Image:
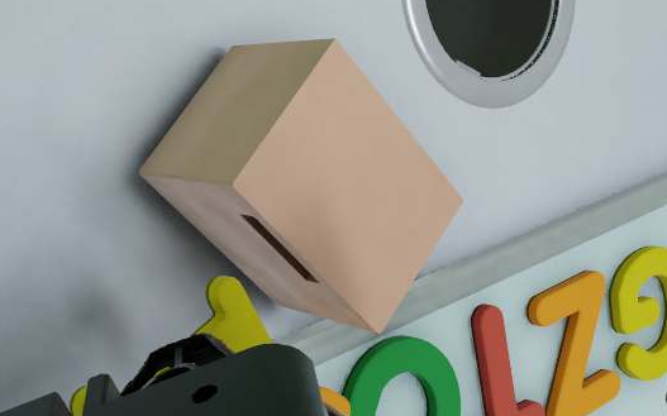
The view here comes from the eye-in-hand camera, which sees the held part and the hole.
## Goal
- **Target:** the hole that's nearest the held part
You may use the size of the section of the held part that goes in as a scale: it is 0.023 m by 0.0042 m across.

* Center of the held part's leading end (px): (254, 314)
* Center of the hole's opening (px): (281, 249)
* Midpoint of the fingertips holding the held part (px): (194, 372)
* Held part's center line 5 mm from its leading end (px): (238, 328)
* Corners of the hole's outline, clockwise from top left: (239, 214), (254, 216), (321, 284), (306, 280)
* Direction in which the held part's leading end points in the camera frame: [0.63, -0.56, 0.54]
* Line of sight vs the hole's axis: 74°
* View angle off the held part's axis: 60°
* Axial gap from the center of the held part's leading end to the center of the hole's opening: 14.9 mm
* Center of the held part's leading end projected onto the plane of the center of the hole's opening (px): (291, 257)
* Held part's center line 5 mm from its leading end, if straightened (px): (241, 333)

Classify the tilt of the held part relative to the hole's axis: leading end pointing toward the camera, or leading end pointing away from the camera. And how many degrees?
18° away

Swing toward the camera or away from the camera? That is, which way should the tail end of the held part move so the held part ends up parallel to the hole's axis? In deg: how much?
18° away

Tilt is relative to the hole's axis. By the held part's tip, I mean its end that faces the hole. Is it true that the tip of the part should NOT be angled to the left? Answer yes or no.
no

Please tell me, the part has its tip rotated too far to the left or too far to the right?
Too far to the right.

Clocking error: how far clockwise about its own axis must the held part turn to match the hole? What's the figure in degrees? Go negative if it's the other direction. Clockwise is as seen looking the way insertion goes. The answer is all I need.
+1

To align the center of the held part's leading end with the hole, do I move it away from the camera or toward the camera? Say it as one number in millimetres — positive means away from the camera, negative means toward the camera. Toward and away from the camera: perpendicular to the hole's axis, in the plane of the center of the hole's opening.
-0.4

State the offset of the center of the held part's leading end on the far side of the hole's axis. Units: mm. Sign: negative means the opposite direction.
+0.4
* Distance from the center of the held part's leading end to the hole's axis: 2.9 mm
